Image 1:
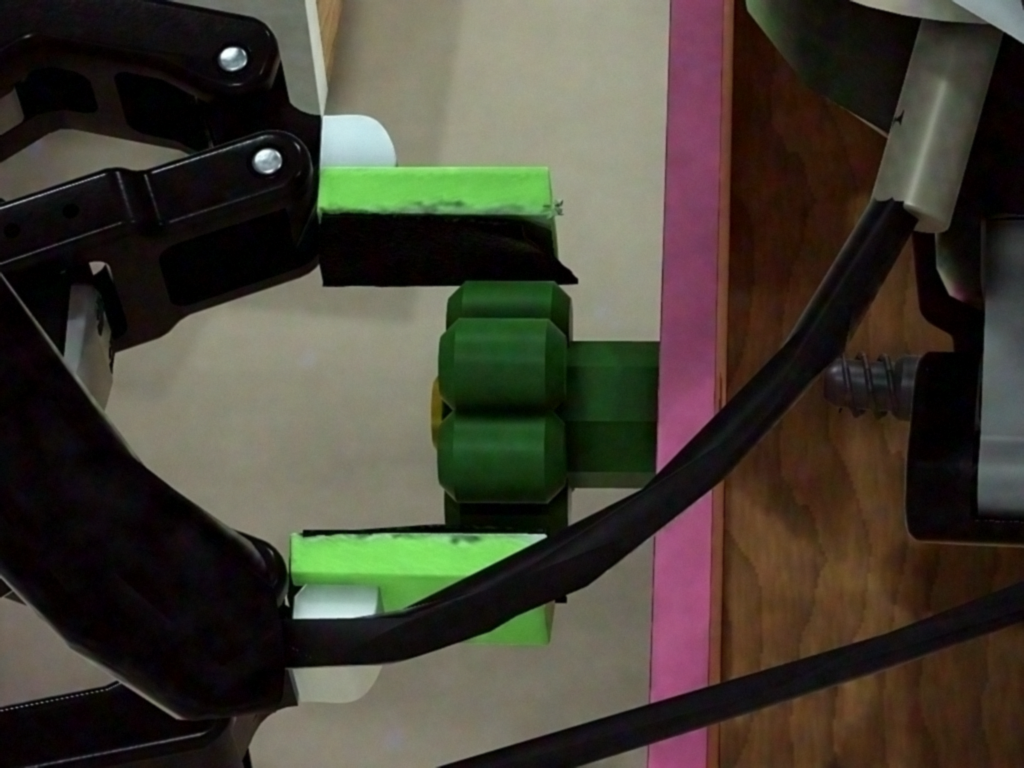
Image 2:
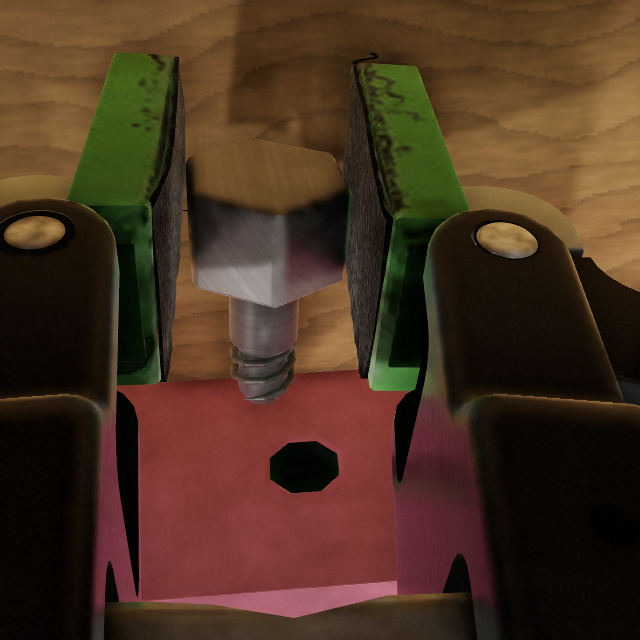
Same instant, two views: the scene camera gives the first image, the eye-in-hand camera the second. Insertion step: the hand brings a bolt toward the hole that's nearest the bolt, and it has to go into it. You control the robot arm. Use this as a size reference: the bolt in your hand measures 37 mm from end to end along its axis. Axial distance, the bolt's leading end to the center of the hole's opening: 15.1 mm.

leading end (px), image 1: (824, 381)
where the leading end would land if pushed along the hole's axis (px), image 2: (268, 463)
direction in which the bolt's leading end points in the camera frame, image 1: [-0.99, -0.08, 0.12]

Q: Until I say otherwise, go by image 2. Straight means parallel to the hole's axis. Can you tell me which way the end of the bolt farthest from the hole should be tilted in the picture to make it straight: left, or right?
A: Left

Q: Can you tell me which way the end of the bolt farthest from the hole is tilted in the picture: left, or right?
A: Right
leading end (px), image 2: (262, 394)

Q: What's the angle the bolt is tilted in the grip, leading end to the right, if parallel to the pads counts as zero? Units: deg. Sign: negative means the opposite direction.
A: 0
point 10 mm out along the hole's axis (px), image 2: (301, 418)
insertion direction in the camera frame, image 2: [0.02, 0.82, 0.58]
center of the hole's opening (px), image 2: (304, 462)
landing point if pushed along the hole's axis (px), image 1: (721, 381)
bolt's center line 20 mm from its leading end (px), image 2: (264, 284)
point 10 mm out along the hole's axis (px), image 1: (789, 415)

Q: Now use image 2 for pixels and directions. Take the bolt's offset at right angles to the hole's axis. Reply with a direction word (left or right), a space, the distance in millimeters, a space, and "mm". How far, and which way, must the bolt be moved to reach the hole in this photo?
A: right 5.9 mm
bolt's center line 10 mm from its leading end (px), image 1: (892, 387)
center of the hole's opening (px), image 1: (720, 414)

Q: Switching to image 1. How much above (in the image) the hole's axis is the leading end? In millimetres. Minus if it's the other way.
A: 4.9

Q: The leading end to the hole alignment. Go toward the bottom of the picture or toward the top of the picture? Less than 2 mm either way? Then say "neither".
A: down
